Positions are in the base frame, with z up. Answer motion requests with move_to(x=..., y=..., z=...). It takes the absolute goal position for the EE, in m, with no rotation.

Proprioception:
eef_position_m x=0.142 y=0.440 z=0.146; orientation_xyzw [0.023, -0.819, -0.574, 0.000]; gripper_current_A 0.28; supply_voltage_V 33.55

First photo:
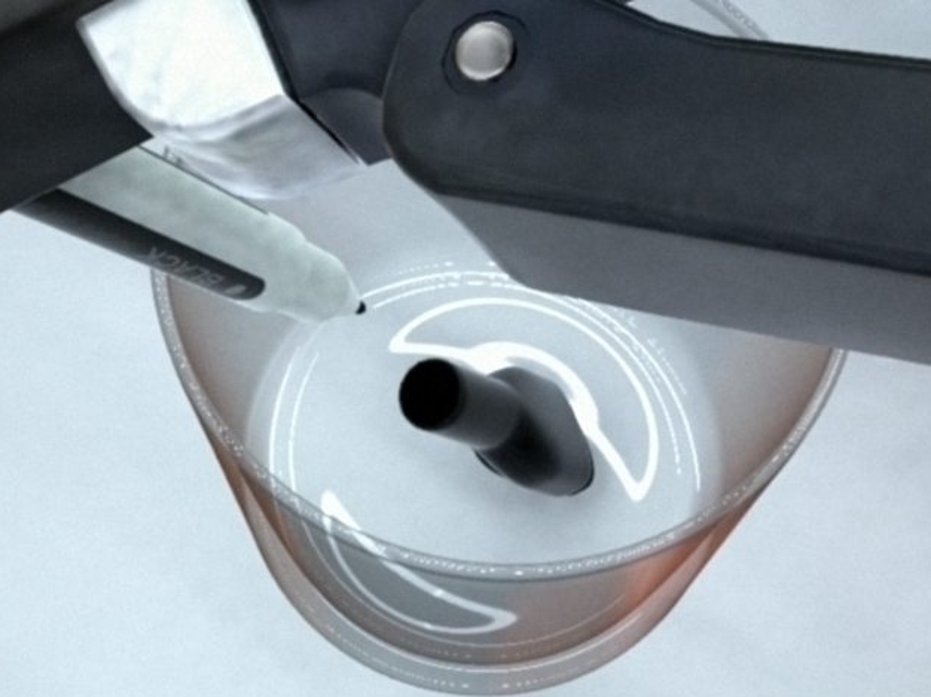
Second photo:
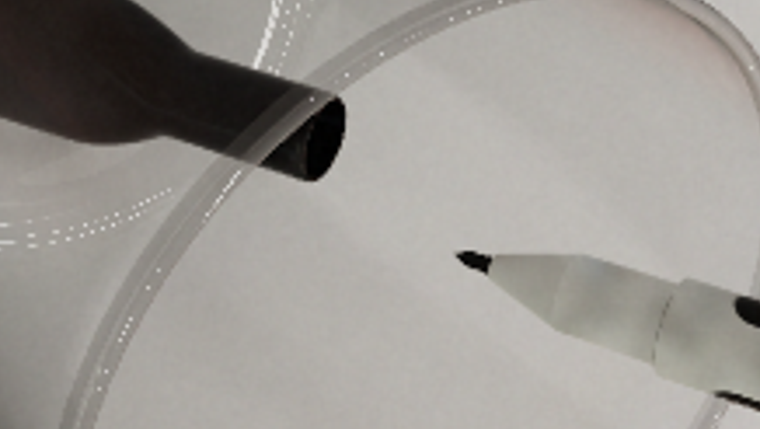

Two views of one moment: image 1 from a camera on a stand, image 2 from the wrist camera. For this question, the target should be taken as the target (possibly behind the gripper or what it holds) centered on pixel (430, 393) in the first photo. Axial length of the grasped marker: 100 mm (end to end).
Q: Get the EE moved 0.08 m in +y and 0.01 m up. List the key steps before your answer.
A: Now at x=0.142 y=0.440 z=0.146
Move by x=0.000 y=0.080 z=0.010
x: 0.142 + 0.000 = 0.142
y: 0.440 + 0.080 = 0.520
z: 0.146 + 0.010 = 0.156
Answer: move_to(x=0.142, y=0.520, z=0.156)
